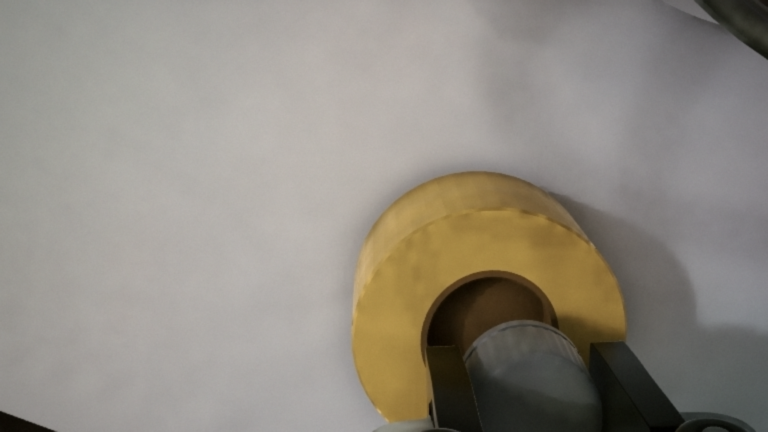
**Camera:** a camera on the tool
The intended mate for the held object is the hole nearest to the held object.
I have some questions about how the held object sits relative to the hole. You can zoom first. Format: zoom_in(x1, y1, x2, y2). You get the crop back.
zoom_in(380, 142, 670, 432)
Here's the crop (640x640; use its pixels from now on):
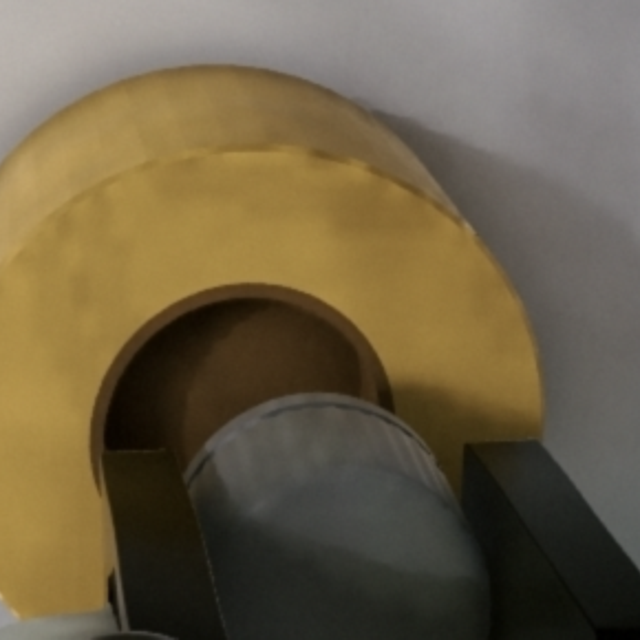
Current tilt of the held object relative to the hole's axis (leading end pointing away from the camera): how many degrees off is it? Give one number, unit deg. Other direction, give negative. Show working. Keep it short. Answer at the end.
Leading end at (309, 538)
10 mm back along its center line: (328, 587)
If it were straight, that would be at (329, 594)
The difference has a component of 6.3 px nearer to the camera
At about 9.83 px/mm, that's 6.3 / 9.83 = 0.6 mm
Its back end leans asin(0.6 / 10) = 3° that way, so its leading end points further from the camera
Answer: 3
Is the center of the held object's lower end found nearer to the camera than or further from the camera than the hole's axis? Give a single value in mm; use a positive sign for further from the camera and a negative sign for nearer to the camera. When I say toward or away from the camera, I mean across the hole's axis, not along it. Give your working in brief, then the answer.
Leading end at (309, 538), hole at (242, 437)
Gap along the axis ≈ 15.2 mm
Pushed straight in, it lands at (283, 465)
Its miss has a component of 39.2 px further from the camera
Scale that way ≈ 8.82 px/mm
Offset = 39.2 / 8.82 = 4.4 mm
Answer: 4.4
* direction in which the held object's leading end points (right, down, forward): [0.00, -0.24, 0.97]
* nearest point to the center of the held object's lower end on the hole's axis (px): (264, 508)
